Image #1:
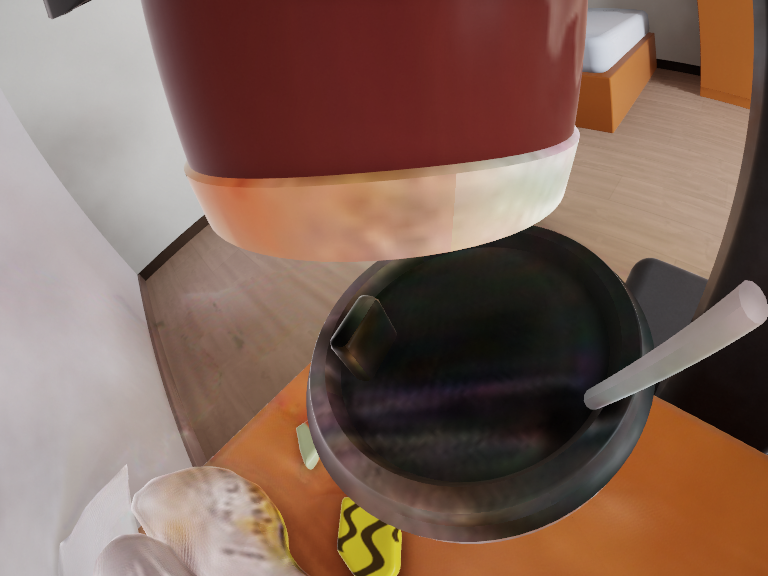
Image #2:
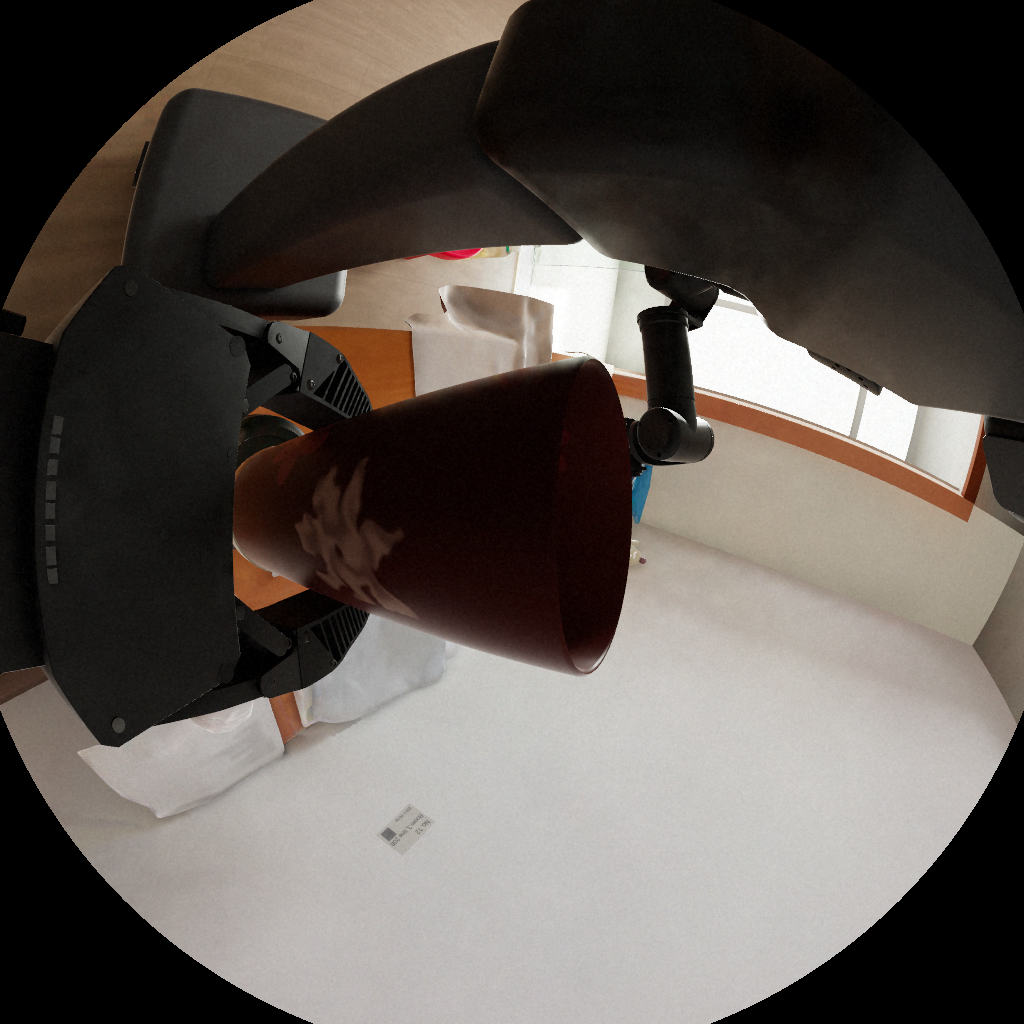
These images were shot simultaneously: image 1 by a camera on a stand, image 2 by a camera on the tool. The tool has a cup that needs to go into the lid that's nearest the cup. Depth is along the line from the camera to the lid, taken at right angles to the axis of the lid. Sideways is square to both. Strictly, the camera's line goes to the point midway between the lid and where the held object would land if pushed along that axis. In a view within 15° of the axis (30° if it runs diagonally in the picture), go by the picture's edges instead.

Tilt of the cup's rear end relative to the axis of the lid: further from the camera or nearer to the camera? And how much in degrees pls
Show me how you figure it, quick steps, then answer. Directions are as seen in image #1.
If it were straight, the cup would be seen about 66° from end-on
It's seen about 71° from end-on
Its rear end leans 71 - 66 = 5° further from the camera, so its leading end points nearer to the camera
Final answer: further, 5 degrees
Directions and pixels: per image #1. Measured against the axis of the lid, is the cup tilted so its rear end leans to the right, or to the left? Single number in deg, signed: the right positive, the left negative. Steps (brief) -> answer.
Leading end at x=383, y=168
20 mm back along its center line: x=373, y=59
If it were straight, that would be at x=340, y=68
The difference has a component of 34.0 px to the right
At about 6.15 px/mm, that's 34.0 / 6.15 = 5.5 mm
Its rear end leans asin(5.5 / 20) = 16° that way, so its leading end points to the left
Final answer: 16
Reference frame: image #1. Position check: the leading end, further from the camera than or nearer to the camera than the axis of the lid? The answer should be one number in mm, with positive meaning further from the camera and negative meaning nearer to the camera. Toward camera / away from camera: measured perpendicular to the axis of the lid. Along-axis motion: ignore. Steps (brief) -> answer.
Image #1: leading end at x=383, y=168, lid at x=465, y=330
Image #2: leading end at x=276, y=509, lid at x=265, y=489
Let g be the gap along the axis, d the offset away from image #1's camera, and s the offset to the right in image #1
s ≈ -4.3 mm
In image #1 it looks 31.7 mm out along the axis: 0.61 g + 0.79 d + 0.03 s = 31.7
In image #2 it looks 10.6 mm out along the axis: 0.49 g - 0.86 d - 0.14 s = 10.6
Solving: g = 38.7 mm, d = 10.4 mm
Final answer: 10.4
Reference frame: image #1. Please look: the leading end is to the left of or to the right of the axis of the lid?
left
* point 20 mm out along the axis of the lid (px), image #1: x=445, y=268
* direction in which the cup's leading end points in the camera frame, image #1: [0.08, 0.79, 0.61]
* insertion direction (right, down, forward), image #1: [0.34, 0.66, 0.66]
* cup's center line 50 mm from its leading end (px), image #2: x=326, y=510
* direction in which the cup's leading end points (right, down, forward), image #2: [-0.89, -0.02, 0.45]
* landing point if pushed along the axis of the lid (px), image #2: x=250, y=489
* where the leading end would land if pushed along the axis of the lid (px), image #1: x=437, y=304
